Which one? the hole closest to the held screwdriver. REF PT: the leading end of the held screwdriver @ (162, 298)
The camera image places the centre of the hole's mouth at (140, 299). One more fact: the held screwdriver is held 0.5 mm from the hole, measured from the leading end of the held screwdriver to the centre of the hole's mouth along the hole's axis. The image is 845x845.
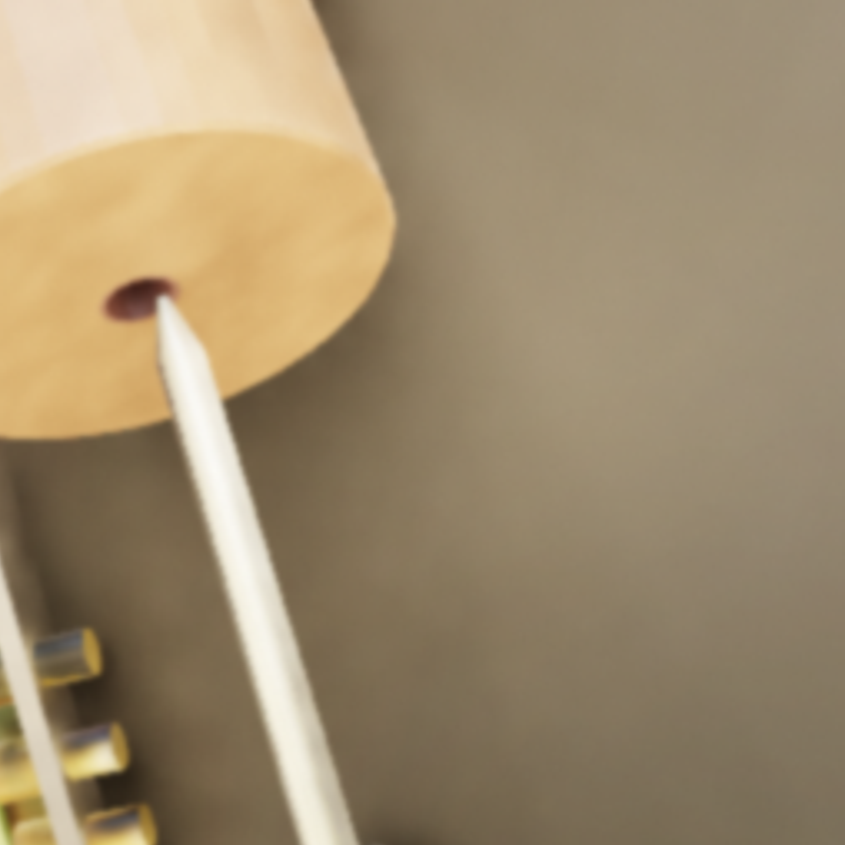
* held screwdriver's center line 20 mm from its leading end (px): (227, 512)
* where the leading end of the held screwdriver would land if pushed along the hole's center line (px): (160, 293)
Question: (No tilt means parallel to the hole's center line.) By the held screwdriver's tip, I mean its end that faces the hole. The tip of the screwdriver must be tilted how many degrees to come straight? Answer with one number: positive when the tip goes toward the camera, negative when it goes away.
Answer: -3.8°
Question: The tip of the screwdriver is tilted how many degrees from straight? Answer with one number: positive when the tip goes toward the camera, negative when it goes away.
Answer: +3.8°
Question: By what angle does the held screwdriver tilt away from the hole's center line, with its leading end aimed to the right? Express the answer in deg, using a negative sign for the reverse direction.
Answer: 0.7
